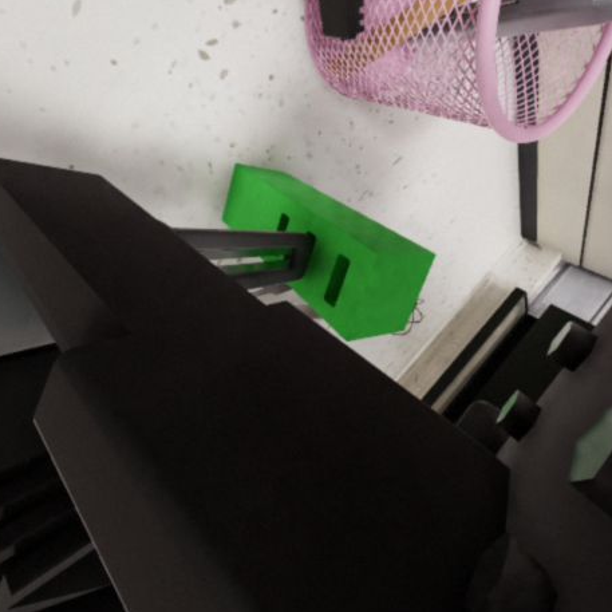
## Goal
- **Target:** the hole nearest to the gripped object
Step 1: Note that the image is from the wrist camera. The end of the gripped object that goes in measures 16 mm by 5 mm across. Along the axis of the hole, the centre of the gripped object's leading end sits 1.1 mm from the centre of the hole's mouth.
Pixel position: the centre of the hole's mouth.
[305, 255]
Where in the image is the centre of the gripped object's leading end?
[303, 255]
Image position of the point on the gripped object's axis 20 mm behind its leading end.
[269, 258]
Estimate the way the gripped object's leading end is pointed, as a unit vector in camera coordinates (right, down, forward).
[0.50, 0.04, 0.86]
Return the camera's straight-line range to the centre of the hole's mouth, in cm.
12.7 cm
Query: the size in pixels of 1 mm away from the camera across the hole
1.8
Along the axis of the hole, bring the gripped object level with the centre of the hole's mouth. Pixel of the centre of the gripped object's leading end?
[305, 255]
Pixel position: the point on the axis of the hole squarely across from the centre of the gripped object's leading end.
[302, 255]
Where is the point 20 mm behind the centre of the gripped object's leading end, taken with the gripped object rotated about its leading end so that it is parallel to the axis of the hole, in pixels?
[252, 255]
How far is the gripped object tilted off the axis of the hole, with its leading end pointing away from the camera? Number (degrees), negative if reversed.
22
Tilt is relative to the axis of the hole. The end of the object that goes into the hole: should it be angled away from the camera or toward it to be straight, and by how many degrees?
Toward the camera, 22°
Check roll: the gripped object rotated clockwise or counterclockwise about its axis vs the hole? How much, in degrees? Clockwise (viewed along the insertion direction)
14° counterclockwise
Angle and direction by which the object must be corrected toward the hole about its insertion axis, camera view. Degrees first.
14° clockwise
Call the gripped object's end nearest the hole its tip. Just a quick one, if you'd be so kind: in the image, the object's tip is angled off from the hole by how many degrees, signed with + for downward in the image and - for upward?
-3°
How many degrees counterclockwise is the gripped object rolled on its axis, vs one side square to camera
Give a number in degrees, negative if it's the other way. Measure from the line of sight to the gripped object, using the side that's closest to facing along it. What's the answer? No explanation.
-16
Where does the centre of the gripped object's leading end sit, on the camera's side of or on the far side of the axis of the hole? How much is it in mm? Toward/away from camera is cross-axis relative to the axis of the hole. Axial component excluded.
0 mm
